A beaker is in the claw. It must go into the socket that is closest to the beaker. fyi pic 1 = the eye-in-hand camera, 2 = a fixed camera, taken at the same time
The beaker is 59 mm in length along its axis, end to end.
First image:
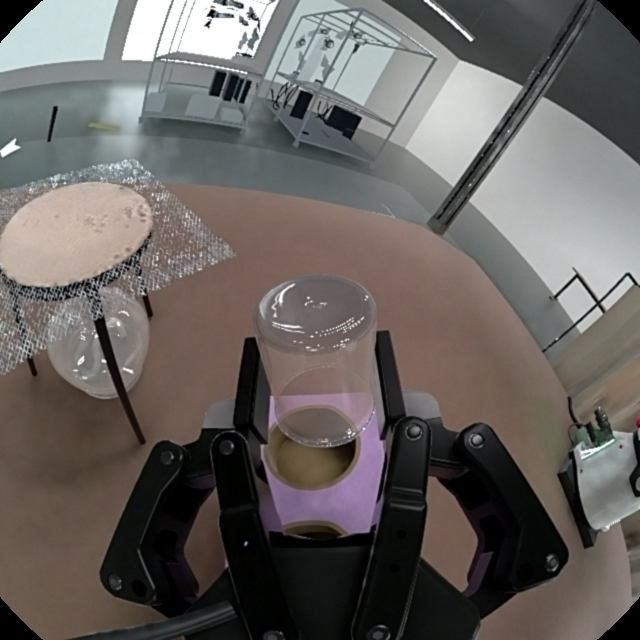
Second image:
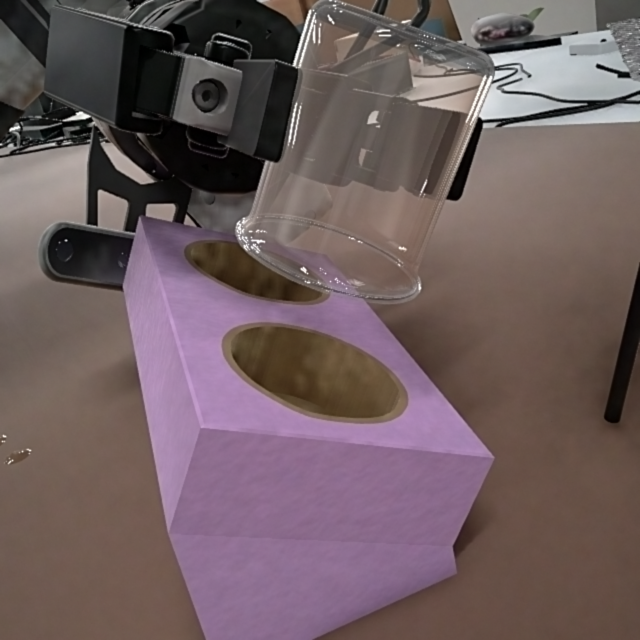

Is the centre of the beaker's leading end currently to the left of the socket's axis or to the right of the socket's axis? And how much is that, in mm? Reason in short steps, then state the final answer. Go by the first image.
Leading end at (324, 401), socket at (312, 443)
Gap along the axis ≈ 34.1 mm
Pushed straight in, it lands at (329, 434)
Its miss has a component of 19.1 px to the right
Scale that way ≈ 1.76 px/mm
Offset = 19.1 / 1.76 = 10.9 mm
Answer: Right, 10.9 mm
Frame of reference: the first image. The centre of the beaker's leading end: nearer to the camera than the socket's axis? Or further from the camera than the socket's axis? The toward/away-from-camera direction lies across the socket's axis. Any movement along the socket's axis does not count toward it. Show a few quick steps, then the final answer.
The first image: leading end at (324, 401), socket at (312, 443)
The second image: leading end at (327, 260), socket at (315, 369)
Let g be the gap along the axis, d the offset away from the first image's camera, and s the offset to the right in the first image
s ≈ 10.8 mm
In the first image it looks 18.1 mm out along the axis: 0.46 g + 0.89 d - 0.06 s = 18.1
In the second image it looks 27.2 mm out along the axis: 0.91 g - 0.33 d - 0.25 s = 27.2
Solving: g = 34.1 mm, d = 3.4 mm
Answer: Further
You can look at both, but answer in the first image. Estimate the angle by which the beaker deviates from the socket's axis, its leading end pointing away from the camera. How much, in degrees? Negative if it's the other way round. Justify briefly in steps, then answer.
If it were straight, the beaker would be seen about 35° from end-on
It's seen about 37° from end-on
Its back end leans 37 - 35 = 2° further from the camera, so its leading end points nearer to the camera
Answer: -2
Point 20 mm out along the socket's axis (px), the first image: (307, 426)
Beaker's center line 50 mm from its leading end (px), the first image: (315, 319)
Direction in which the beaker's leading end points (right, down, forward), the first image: [0.08, 0.79, 0.60]
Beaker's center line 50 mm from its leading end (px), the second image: (395, 64)
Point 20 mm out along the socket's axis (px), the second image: (338, 306)
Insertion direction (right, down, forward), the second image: [-0.31, 0.88, 0.35]
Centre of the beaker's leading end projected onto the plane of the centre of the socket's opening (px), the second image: (288, 374)
